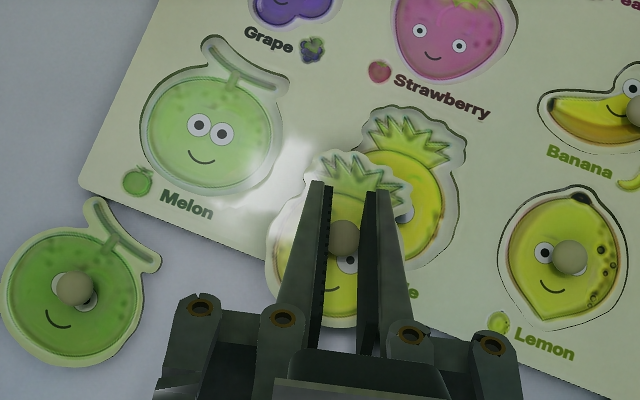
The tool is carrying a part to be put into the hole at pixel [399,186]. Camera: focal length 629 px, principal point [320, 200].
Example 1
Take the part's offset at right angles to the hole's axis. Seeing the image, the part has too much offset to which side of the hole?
The left

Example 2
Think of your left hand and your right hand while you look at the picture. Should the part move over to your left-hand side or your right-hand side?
It should move over to the right-hand side.

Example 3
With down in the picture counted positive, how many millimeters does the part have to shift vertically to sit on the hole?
-21 mm

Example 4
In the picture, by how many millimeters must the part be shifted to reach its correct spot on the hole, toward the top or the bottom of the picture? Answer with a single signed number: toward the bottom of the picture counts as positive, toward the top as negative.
-21 mm
